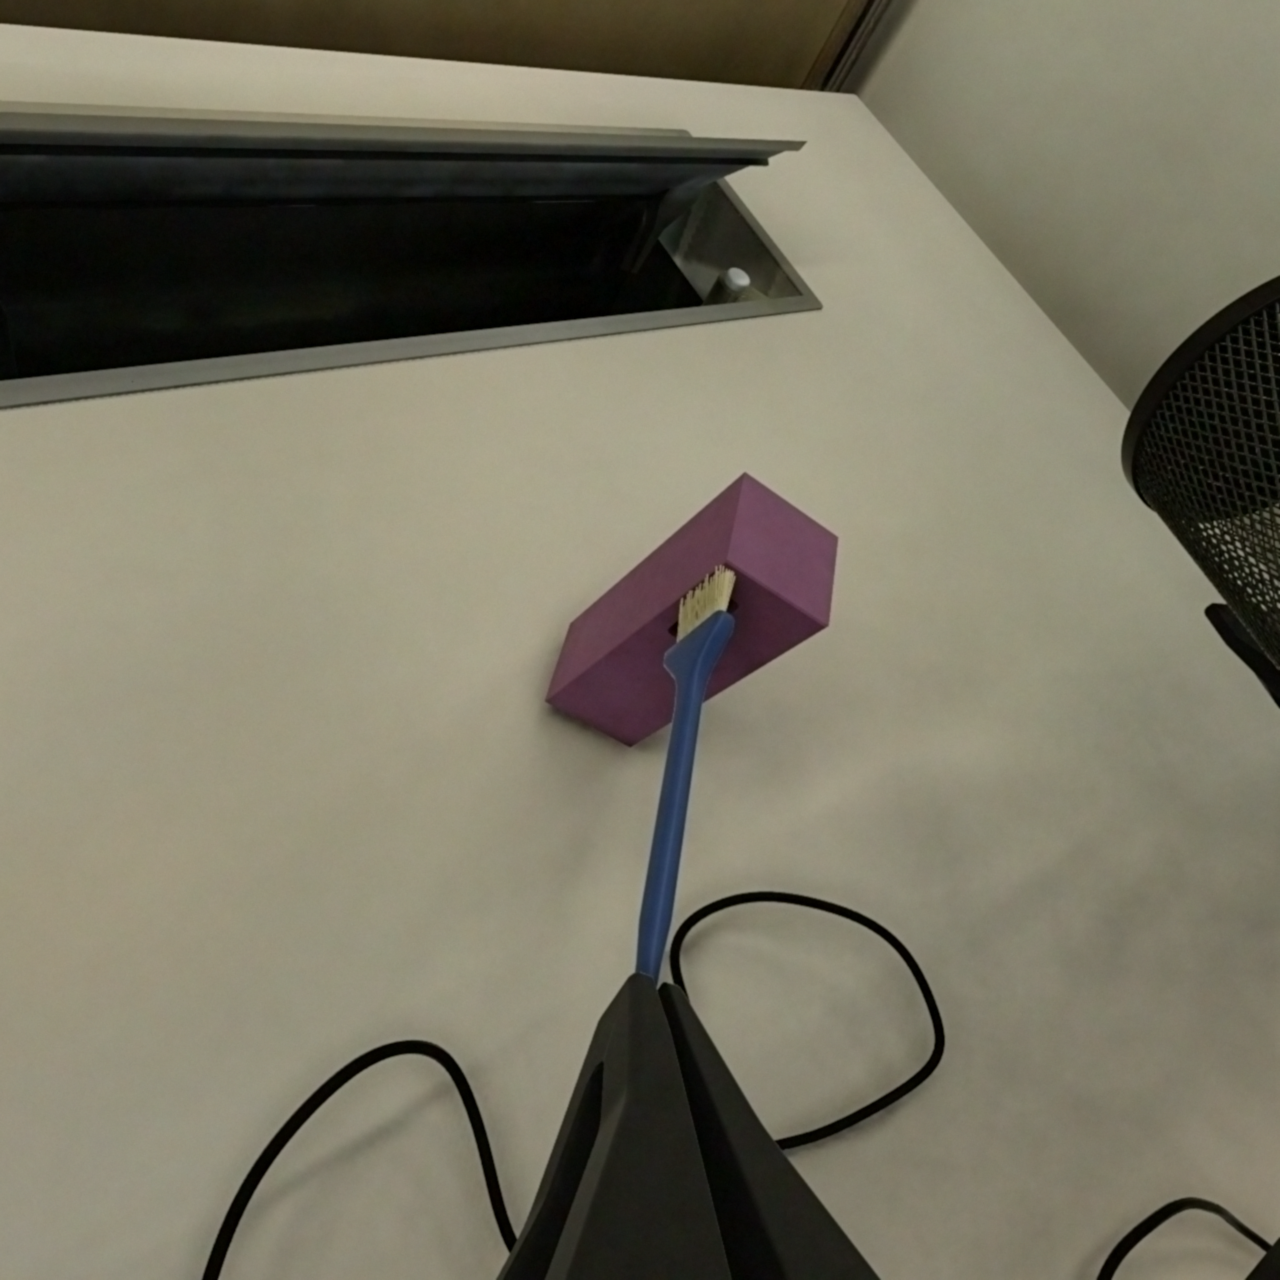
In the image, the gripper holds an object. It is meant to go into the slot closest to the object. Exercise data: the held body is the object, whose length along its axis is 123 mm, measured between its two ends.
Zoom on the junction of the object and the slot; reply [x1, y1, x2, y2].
[570, 400, 1070, 900]
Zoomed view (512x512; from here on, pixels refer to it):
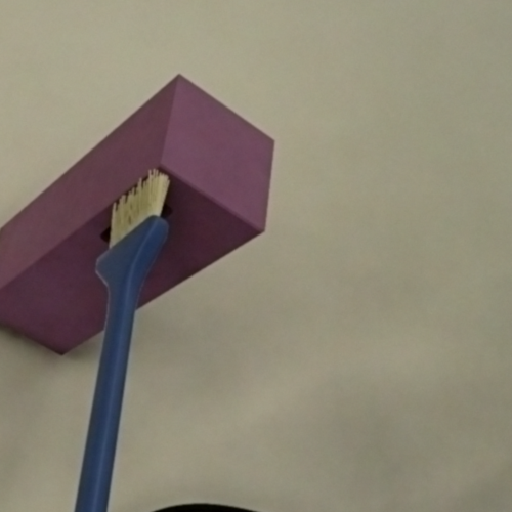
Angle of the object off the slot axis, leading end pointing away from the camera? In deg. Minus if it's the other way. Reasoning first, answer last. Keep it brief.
If it were straight, the object would be seen about 49° from end-on
It's seen about 43° from end-on
Its rear end leans 49 - 43 = 6° toward the camera, so its leading end points away from the camera
Answer: +6
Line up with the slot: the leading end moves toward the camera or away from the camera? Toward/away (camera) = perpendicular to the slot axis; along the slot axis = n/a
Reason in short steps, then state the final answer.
Leading end at (139, 192), slot at (135, 224)
Gap along the axis ≈ 2.8 mm
Pushed straight in, it lands at (141, 183)
Its miss has a component of 40.6 px toward the camera
Scale that way ≈ 2.63 px/mm
Offset = 40.6 / 2.63 = 15.4 mm
Answer: Away
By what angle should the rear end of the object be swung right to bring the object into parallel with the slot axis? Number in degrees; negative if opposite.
-2
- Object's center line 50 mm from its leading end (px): (113, 358)
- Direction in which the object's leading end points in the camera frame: [0.16, -0.71, 0.69]
